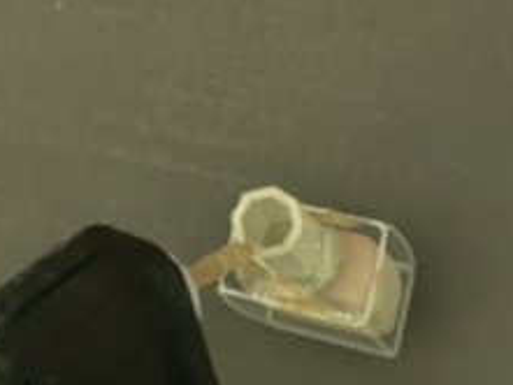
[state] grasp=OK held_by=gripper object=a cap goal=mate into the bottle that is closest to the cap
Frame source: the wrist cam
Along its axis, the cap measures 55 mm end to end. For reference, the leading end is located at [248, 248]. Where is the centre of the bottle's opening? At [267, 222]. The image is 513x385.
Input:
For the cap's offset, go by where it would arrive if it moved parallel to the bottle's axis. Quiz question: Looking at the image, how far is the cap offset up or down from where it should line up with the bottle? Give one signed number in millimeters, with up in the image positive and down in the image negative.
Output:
-4 mm

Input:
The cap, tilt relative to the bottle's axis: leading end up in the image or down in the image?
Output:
up

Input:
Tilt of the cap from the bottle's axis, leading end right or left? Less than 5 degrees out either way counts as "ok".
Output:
right

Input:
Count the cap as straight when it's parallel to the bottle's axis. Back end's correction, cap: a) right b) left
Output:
a
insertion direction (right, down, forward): [0.35, 0.39, 0.85]
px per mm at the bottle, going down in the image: 6.5
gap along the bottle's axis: 3 mm
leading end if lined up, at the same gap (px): [263, 218]
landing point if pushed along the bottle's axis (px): [252, 251]
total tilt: 31 degrees
